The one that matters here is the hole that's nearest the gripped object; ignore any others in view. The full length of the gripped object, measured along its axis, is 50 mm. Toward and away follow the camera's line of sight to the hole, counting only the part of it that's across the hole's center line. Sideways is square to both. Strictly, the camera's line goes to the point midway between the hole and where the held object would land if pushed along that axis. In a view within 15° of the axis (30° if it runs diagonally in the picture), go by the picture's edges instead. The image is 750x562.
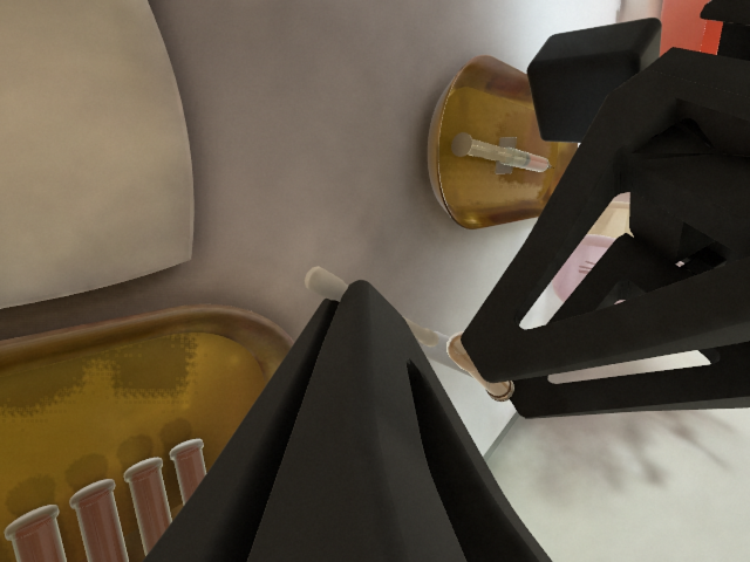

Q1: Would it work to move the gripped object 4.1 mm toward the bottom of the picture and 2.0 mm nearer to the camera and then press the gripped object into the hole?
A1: No. That move goes the wrong way. Swing the gripped object's tail end 5° toward the top of the picture and 13° further from the camera, pivoting on its leading end. Move the gripped object 4.1 mm toward the top of the picture and 2.0 mm nearer to the camera. Then push it straight in.

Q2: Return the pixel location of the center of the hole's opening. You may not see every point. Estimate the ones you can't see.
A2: [461, 346]

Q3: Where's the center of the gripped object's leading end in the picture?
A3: [431, 339]

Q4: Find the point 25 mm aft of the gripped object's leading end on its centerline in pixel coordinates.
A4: [390, 317]

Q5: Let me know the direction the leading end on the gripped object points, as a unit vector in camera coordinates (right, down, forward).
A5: [0.48, 0.32, 0.82]

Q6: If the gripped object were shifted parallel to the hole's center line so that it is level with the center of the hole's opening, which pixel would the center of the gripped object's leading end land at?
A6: [447, 352]

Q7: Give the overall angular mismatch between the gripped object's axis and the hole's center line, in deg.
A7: 14
